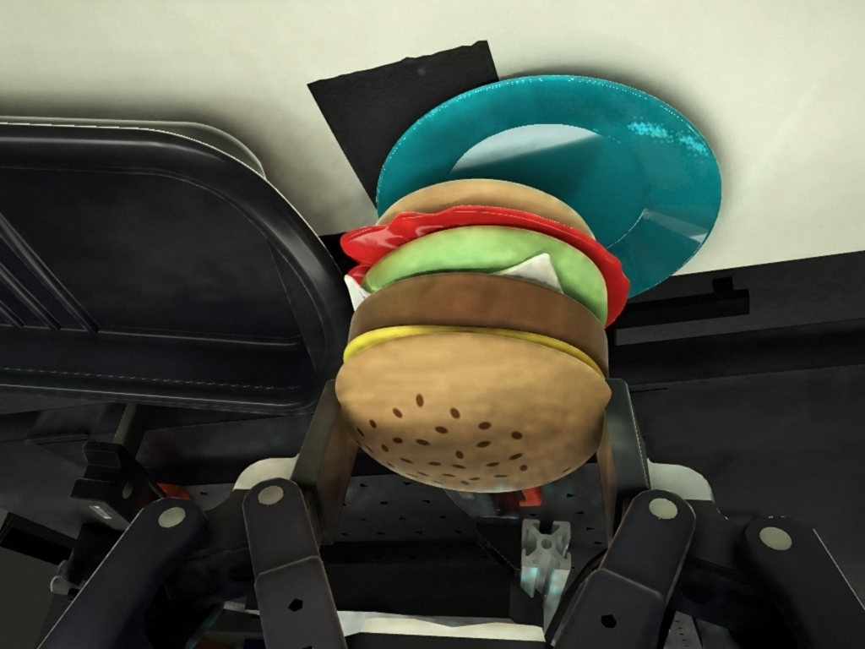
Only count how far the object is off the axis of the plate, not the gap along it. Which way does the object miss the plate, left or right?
left

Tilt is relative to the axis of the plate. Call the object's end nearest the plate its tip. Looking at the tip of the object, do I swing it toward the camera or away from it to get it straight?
Away

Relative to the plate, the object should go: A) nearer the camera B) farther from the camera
B

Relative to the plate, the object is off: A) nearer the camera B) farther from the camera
A

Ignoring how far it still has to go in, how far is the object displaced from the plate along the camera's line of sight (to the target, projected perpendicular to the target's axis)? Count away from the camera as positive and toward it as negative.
-2.1 mm
